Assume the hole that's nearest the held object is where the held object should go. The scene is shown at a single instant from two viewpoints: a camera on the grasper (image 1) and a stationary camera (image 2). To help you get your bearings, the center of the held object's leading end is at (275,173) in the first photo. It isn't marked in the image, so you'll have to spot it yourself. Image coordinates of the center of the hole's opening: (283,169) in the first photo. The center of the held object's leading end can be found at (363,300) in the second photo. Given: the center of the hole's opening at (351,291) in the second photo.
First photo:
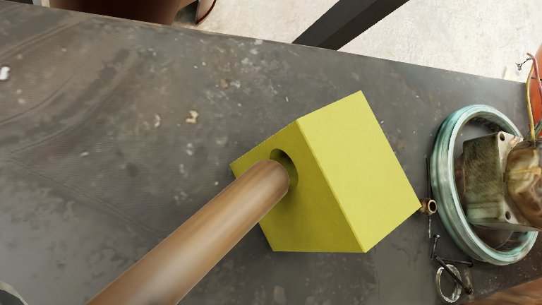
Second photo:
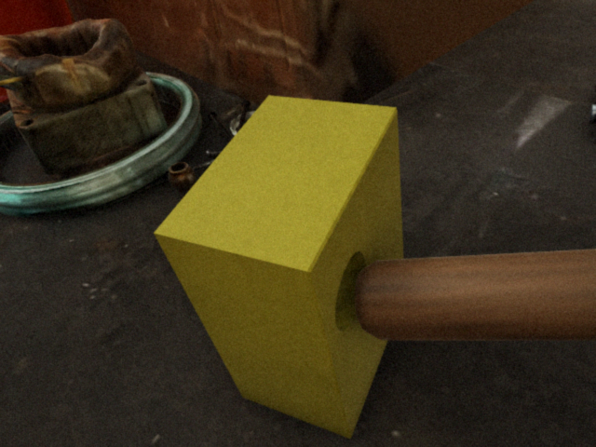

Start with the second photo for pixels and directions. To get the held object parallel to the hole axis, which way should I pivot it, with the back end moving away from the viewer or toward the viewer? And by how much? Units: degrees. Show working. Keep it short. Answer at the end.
If it were straight, the held object would be seen about 75° from end-on
It's seen about 72° from end-on
Its back end leans 75 - 72 = 3° toward the viewer, so its leading end points away from the viewer
Answer: away, 3°

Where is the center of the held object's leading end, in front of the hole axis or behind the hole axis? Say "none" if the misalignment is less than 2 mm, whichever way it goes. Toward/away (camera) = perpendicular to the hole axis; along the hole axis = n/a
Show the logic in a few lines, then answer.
The second photo: leading end at (363,300), hole at (351,291)
The first photo: leading end at (275,173), hole at (283,169)
Let g be the gap along the axis, d the offset away from the second photo's camera, and s the offset downward in the second photo
s ≈ 1.5 mm
In the second photo it looks 4.0 mm out along the axis: 0.96 g + 0.29 d = 4.0
In the first photo it looks 0.2 mm across the axis (down is positive): 0.52 d - 0.85 s = 0.2
Solving: g = 3.3 mm, d = 2.8 mm
Answer: behind

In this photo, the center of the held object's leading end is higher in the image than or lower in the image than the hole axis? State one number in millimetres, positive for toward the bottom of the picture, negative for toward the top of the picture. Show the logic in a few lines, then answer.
Leading end at (363,300), hole at (351,291)
Gap along the axis ≈ 3.3 mm
Pushed straight in, it lands at (352,297)
Its miss has a component of 5.4 px toward the bottom of the picture
Scale that way ≈ 3.56 px/mm
Offset = 5.4 / 3.56 = 1.5 mm
Answer: 1.5

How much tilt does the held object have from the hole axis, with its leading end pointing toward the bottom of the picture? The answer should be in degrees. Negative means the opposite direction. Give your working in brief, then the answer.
Leading end at (363,300)
30 mm back along its center line: (475,297)
If it were straight, that would be at (473,329)
The difference has a component of 30.7 px toward the top of the picture
At about 3.9 px/mm, that's 30.7 / 3.9 = 7.9 mm
Its back end leans asin(7.9 / 30) = 15° that way, so its leading end points toward the bottom of the picture
Answer: 15

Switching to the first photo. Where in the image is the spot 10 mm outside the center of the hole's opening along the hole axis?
(268,177)

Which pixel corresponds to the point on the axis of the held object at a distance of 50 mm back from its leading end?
(207,236)

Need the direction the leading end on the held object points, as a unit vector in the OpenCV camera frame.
[0.58, -0.48, 0.66]

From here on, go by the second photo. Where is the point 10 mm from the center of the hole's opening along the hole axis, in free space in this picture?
(385,300)

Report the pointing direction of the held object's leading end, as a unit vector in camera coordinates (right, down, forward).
[-0.90, 0.09, 0.43]

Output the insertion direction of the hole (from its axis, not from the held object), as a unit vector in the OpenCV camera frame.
[-0.89, -0.19, 0.41]

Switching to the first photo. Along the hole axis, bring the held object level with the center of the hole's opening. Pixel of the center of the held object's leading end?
(280,170)
